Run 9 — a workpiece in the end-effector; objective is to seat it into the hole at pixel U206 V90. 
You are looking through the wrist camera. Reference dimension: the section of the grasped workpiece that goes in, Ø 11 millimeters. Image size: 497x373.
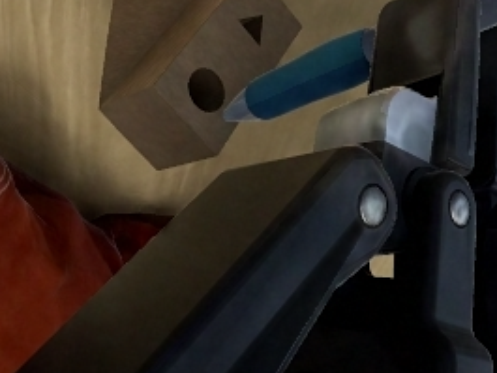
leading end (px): (224, 117)
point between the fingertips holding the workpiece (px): (446, 14)
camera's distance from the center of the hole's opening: 19.1 cm
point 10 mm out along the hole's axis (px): (227, 82)
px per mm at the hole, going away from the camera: 2.8
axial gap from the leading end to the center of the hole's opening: 11.5 mm
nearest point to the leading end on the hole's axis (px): (230, 80)
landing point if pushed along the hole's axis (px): (200, 124)
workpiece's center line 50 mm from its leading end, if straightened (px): (362, 71)
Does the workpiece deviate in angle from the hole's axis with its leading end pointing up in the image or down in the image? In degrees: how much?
down, 4 degrees
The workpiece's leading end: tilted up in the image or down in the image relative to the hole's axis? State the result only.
down
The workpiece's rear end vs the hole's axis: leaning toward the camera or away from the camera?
away
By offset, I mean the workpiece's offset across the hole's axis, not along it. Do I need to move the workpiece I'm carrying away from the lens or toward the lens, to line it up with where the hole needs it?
I need to move it away from the lens.
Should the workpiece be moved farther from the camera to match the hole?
Yes
